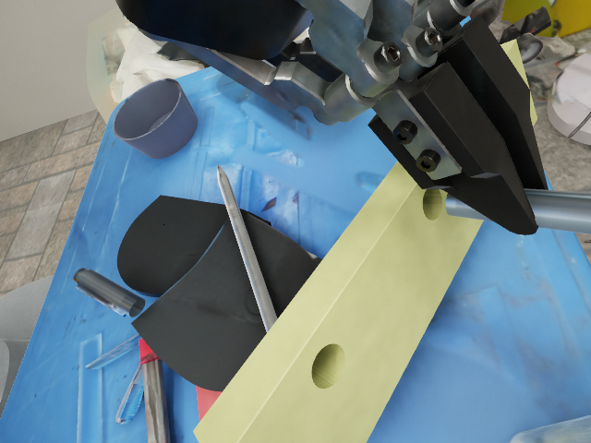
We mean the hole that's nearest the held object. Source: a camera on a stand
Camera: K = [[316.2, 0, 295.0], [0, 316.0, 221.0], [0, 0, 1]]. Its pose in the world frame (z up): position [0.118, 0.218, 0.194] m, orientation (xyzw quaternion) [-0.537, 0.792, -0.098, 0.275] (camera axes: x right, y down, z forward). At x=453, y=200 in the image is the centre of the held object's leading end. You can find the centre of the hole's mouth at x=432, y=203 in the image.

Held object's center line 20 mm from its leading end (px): x=517, y=206
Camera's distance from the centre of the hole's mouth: 13.8 cm
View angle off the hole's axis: 59 degrees
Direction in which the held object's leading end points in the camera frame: [-0.65, -0.15, 0.75]
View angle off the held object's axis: 67 degrees
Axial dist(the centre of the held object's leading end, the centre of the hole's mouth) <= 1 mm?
No
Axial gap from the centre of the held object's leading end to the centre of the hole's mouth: 10.5 mm
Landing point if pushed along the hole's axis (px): x=426, y=200
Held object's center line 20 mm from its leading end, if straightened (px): x=515, y=199
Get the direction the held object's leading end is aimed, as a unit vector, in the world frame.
[0.70, 0.63, -0.34]
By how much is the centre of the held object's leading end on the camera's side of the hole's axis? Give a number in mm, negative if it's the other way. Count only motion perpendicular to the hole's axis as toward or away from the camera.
+4.0
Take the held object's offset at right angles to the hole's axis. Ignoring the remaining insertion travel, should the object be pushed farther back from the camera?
Yes.
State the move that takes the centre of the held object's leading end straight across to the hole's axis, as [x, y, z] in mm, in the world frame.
[-0.4, -2.3, -3.5]
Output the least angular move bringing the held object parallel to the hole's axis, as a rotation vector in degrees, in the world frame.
[-5, 7, 2]
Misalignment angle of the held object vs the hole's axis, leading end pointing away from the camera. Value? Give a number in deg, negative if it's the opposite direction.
-6
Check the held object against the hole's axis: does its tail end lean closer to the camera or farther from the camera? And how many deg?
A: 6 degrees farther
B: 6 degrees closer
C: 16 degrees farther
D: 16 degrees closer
A
